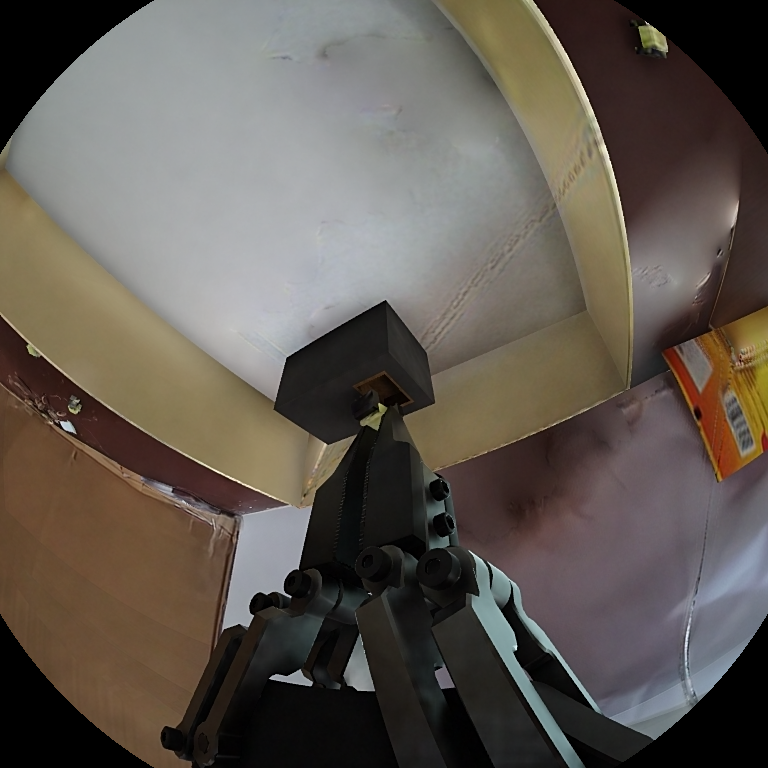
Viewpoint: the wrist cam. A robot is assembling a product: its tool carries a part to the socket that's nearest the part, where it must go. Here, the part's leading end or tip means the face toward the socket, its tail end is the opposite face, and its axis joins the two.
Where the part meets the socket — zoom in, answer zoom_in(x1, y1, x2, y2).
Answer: zoom_in(310, 330, 430, 450)
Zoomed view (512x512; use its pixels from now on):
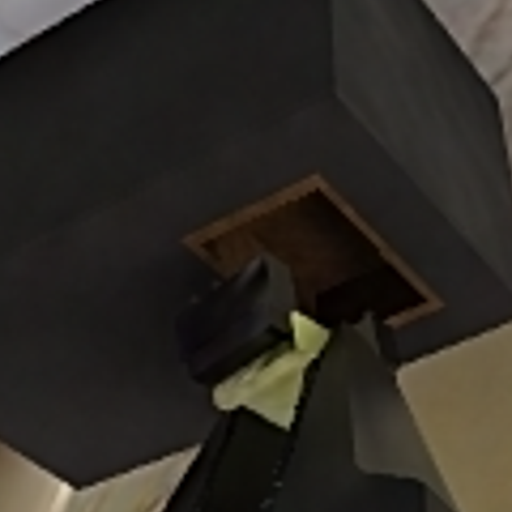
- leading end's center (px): (283, 305)
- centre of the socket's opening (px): (317, 273)
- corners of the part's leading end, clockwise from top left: (189, 298), (261, 247), (372, 311), (302, 357)
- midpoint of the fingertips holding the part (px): (317, 351)
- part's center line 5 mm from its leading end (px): (291, 352)
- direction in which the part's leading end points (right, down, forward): [-0.16, -0.75, 0.64]
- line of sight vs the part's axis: 53 deg
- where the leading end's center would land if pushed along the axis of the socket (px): (282, 292)
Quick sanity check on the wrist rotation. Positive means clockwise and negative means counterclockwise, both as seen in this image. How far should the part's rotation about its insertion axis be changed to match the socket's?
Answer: 8°
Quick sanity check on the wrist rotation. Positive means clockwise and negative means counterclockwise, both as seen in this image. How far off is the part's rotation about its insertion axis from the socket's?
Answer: -8°
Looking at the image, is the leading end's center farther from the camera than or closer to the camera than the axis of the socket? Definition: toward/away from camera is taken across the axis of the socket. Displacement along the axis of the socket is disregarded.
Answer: farther
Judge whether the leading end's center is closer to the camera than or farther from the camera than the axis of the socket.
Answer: farther
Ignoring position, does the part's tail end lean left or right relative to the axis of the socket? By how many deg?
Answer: right, 8 deg
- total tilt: 8 deg
